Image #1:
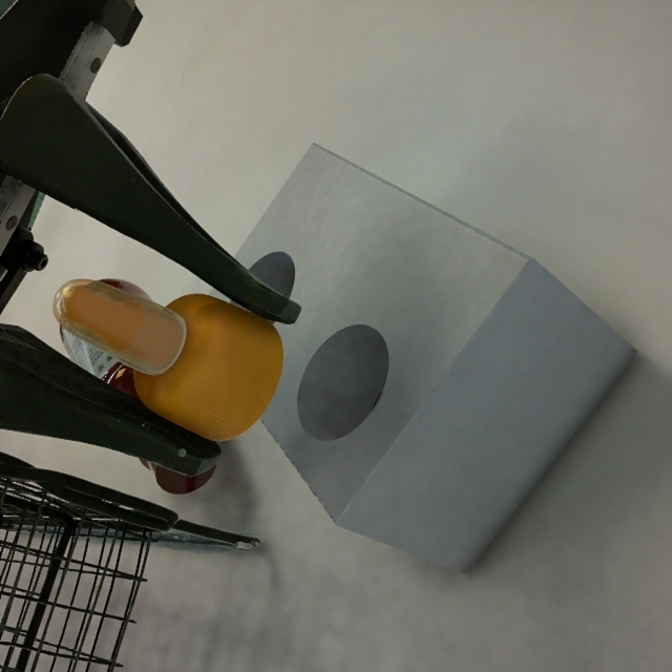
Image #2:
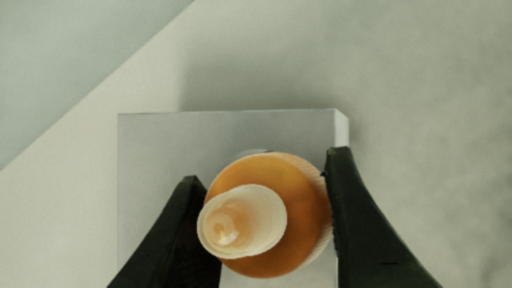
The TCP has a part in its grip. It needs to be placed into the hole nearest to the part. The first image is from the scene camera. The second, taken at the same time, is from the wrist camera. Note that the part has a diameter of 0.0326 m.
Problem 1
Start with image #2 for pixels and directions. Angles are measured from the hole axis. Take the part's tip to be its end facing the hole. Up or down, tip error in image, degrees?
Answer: Down 5°

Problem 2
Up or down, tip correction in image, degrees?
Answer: Up 5°

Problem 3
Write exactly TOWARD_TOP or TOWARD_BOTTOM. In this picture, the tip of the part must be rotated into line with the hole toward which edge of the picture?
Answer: TOWARD_TOP

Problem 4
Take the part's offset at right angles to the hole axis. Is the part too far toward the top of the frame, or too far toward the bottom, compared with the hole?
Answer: Too far toward the bottom

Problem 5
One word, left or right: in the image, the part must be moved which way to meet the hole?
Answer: left

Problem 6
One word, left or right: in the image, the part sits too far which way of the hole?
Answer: right
